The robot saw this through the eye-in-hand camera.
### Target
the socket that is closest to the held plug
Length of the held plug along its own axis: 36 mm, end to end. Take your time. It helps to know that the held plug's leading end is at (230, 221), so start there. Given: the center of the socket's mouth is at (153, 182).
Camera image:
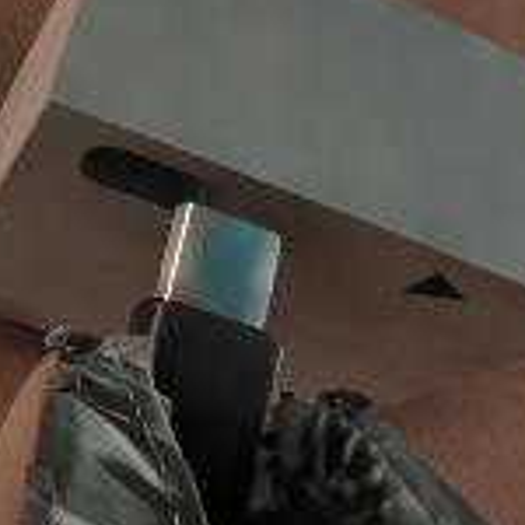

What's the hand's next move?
Swing the held plug's rear end 2° toward the camera, pivoting on its leading end. Move the held plug 6.3 mm left and 3.4 mm away from the camera. Then guide it straight in.
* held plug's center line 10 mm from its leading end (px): (200, 350)
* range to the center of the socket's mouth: 8.0 cm
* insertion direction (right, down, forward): [0.23, -0.88, 0.42]
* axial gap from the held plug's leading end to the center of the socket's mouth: 3.4 mm
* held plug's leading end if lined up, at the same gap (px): (143, 221)
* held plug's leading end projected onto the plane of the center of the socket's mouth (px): (238, 181)
